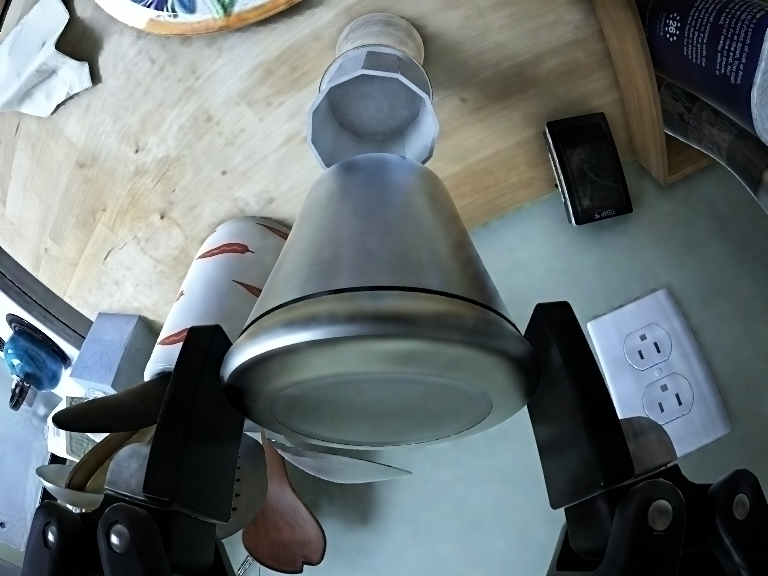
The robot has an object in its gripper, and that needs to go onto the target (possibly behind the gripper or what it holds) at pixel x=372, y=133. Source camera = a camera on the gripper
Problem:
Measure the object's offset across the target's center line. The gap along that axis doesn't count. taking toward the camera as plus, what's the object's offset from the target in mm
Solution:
-22.7 mm
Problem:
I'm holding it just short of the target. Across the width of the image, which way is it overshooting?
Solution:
To the right.
